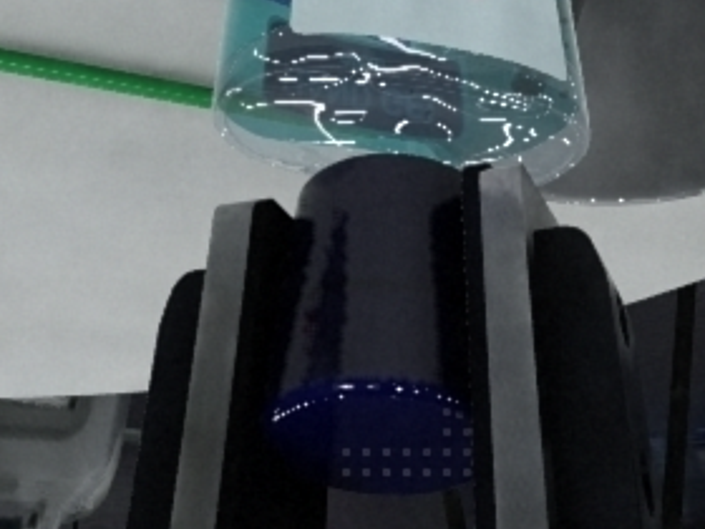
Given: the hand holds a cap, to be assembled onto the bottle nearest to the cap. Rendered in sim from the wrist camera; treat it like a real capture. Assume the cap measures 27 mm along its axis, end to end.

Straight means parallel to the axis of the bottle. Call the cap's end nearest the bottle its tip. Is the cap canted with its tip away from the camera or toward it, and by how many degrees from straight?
Tip away from the camera, 9.8°

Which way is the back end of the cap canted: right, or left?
It's canted left.

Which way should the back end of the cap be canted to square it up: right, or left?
It should be canted right.

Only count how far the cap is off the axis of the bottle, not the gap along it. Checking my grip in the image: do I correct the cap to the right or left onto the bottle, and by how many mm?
Right, 2 mm

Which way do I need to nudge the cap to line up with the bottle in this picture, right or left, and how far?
Right, 2 mm
